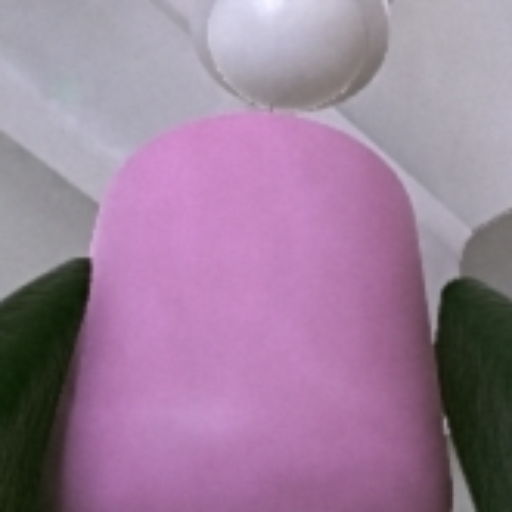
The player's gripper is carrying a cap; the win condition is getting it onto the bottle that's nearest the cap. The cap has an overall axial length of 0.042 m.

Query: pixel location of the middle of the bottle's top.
[282, 77]
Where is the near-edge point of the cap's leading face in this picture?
[275, 110]
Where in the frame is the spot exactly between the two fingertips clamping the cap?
[253, 347]
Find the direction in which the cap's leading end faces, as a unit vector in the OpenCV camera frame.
[0.00, -0.53, 0.85]
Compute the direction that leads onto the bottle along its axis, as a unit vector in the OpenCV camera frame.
[0.08, -0.54, 0.84]
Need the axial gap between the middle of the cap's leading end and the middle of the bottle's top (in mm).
31
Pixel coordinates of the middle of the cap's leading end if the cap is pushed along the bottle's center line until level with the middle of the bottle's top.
[280, 79]
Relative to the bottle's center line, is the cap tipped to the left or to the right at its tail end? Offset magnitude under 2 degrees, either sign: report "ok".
Right
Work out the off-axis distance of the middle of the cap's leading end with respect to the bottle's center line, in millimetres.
0
